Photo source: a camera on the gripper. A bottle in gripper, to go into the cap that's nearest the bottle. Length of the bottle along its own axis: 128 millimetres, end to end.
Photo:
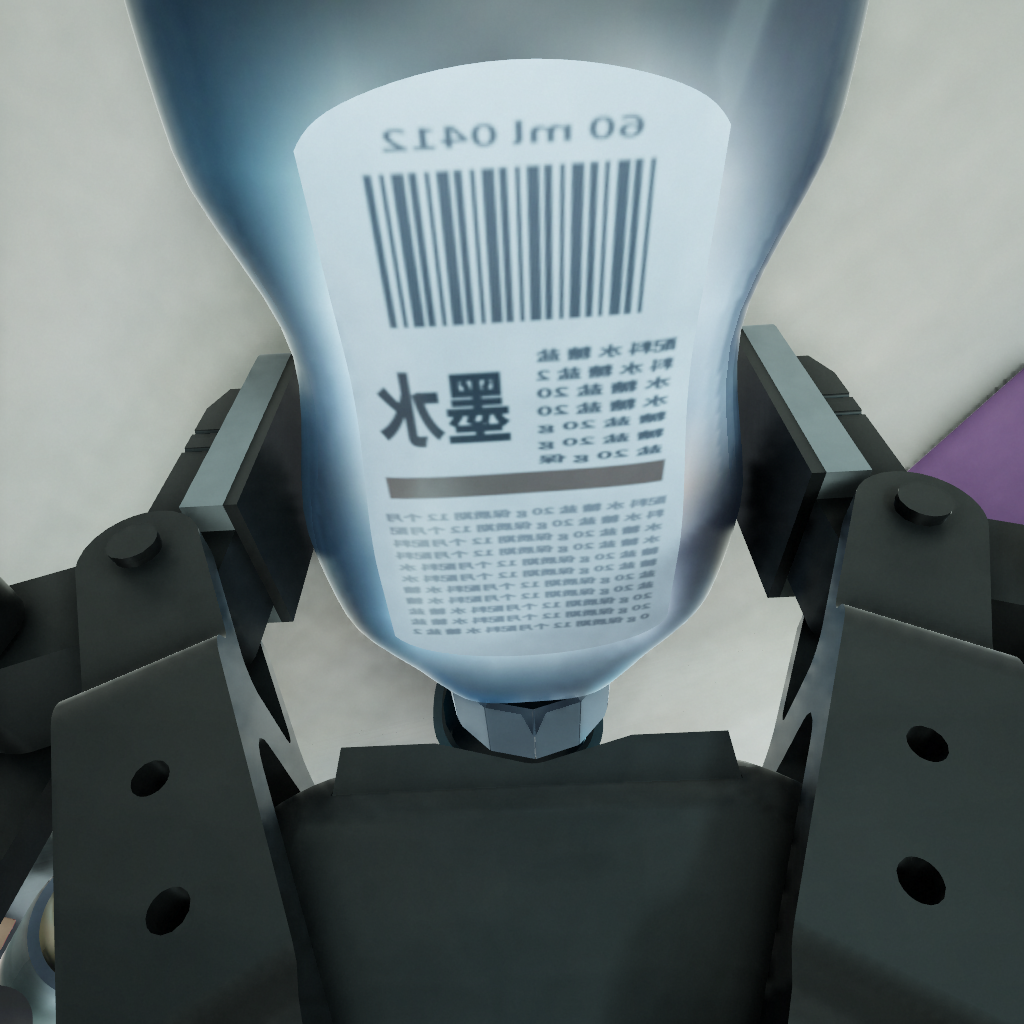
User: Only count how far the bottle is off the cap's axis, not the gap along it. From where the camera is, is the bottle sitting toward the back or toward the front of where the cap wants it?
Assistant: front
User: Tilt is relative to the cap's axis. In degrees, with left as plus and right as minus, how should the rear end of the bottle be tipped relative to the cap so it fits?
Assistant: -5°
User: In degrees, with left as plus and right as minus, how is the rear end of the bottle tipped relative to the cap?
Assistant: +5°
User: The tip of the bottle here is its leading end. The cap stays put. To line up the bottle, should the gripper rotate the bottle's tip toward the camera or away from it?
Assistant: Rotate the tip 6° toward the camera.
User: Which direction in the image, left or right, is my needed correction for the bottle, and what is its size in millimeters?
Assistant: Left, 2.0 mm
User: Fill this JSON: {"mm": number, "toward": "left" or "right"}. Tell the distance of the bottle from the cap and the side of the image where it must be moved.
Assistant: {"mm": 2.0, "toward": "left"}
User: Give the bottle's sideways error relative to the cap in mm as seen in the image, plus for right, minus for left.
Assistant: +2.0 mm
